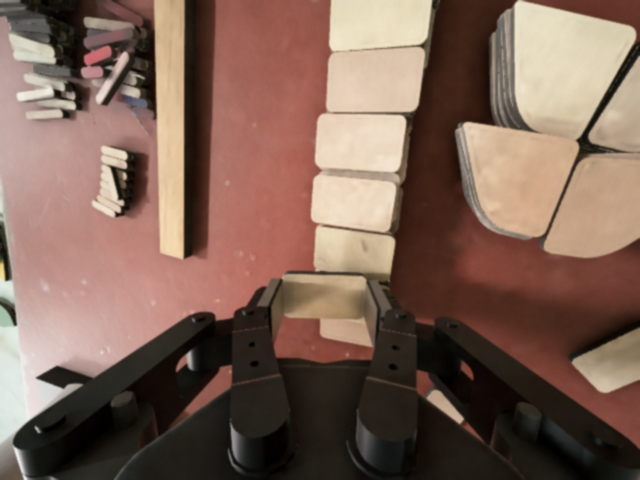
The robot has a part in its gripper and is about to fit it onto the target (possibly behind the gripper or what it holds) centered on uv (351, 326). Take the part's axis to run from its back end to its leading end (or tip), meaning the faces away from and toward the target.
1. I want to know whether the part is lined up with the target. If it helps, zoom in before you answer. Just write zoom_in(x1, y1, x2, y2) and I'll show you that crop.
zoom_in(210, 120, 480, 390)
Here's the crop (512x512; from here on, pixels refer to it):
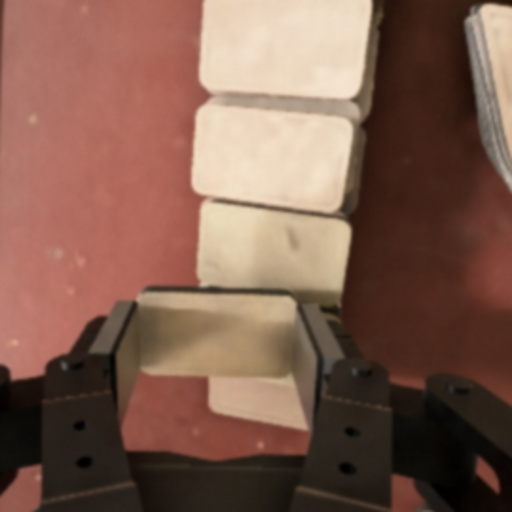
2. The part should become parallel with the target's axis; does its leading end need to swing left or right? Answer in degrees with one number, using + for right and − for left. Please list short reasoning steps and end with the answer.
Leading end at (216, 328)
10 mm back along its center line: (216, 346)
If it were straight, that would be at (207, 343)
The difference has a component of 9.3 px right
At about 3.43 px/mm, that's 9.3 / 3.43 = 2.7 mm
Its back end leans asin(2.7 / 10) = 16° that way, so its leading end points left
So: 16
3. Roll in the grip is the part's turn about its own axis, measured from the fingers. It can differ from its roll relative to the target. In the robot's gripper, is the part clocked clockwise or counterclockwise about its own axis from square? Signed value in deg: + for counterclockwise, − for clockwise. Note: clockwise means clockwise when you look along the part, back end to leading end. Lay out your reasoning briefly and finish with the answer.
Across its leading end, its midline runs from (139, 326) to (293, 330)
Square in the fingers, that would run from (139, 327) to (293, 330)
So it's rolled about 1° clockwise
So: -1
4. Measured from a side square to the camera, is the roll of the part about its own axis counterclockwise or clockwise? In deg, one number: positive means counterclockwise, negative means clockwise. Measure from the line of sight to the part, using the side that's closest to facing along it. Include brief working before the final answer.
Across its leading end, its midline runs from (139, 326) to (293, 330)
Square to the camera, that would run from (139, 327) to (293, 329)
So it's rolled about 1° clockwise
So: -1
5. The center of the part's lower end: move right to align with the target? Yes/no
yes
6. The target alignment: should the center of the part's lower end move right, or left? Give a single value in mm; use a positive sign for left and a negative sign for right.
-24.5
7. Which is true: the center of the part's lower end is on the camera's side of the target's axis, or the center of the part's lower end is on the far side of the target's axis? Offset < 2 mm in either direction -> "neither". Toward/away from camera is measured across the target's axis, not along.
camera's side
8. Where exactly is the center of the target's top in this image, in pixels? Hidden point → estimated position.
(267, 390)
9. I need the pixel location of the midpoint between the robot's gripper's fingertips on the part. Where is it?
(216, 337)
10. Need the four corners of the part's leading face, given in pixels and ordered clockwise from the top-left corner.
(138, 284), (296, 289), (289, 370), (140, 365)
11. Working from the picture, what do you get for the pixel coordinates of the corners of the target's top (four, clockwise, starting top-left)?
(208, 347), (334, 367), (328, 435), (207, 412)
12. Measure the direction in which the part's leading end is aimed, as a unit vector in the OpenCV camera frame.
[0.02, -0.33, 0.95]
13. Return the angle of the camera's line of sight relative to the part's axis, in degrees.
30
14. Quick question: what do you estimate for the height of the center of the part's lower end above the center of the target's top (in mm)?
34.3
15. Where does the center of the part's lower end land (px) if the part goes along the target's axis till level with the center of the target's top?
(240, 289)
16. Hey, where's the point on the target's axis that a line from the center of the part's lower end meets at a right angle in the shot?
(249, 448)
